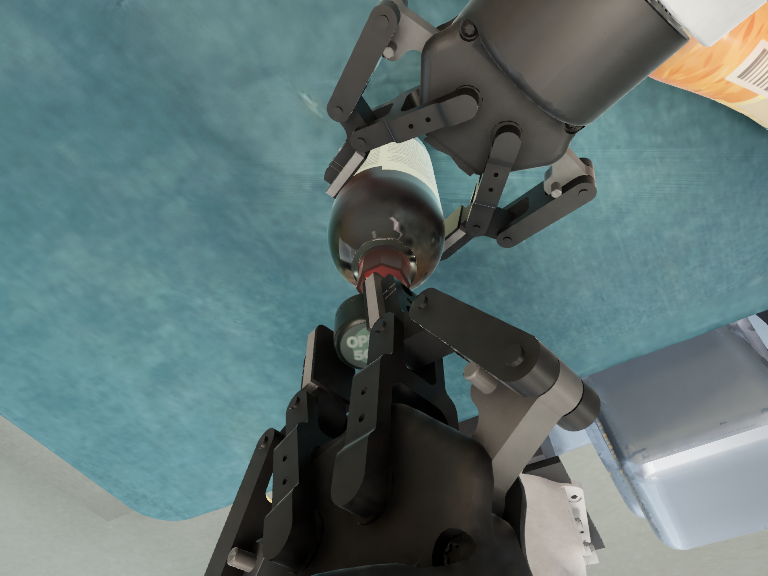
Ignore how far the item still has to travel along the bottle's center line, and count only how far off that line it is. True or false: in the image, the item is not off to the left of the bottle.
False
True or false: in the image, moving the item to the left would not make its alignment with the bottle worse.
False
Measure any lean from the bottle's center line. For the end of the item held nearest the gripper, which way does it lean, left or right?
right
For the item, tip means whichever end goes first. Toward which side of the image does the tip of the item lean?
Left
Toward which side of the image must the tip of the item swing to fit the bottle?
Right
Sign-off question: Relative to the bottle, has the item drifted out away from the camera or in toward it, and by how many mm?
Out away from the camera, 13.5 mm
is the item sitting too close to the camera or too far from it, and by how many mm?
too far from the camera, 13.5 mm
